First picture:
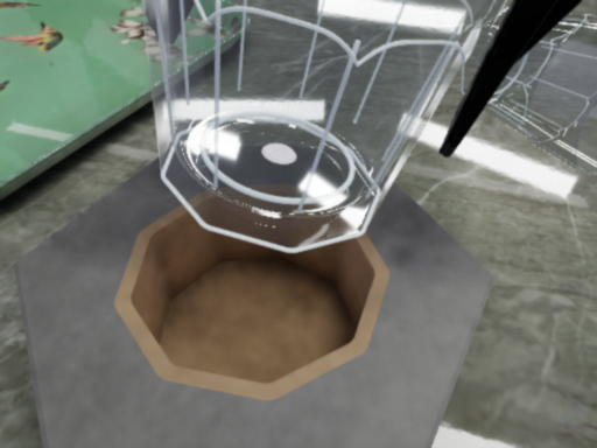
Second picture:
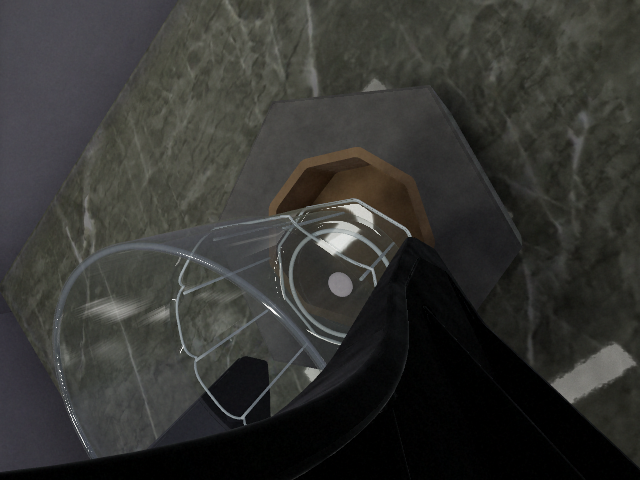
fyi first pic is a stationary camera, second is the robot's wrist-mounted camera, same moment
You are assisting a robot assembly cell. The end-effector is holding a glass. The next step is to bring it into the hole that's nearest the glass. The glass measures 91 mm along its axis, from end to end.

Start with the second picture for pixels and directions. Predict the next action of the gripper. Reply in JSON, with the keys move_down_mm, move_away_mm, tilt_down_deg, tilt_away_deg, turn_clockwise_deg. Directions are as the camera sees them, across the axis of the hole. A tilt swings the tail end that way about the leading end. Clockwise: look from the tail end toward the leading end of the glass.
{"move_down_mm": -16.2, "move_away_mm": 6.4, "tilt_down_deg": -10, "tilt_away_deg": -5, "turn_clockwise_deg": 0}
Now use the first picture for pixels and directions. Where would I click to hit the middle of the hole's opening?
(254, 269)
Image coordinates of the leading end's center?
(274, 176)
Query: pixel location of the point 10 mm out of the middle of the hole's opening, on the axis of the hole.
(253, 247)
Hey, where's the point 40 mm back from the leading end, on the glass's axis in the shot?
(303, 39)
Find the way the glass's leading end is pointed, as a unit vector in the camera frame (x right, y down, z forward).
[-0.21, 0.74, 0.64]
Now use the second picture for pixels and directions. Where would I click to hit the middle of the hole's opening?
(342, 238)
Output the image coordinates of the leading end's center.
(348, 277)
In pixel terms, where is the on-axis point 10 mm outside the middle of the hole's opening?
(333, 240)
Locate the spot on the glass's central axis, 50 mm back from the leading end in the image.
(283, 338)
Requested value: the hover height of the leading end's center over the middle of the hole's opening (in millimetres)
22.9 mm
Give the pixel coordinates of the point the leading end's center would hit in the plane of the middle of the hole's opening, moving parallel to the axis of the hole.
(366, 268)
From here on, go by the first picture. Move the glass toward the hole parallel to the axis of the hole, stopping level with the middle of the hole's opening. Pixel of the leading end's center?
(275, 230)
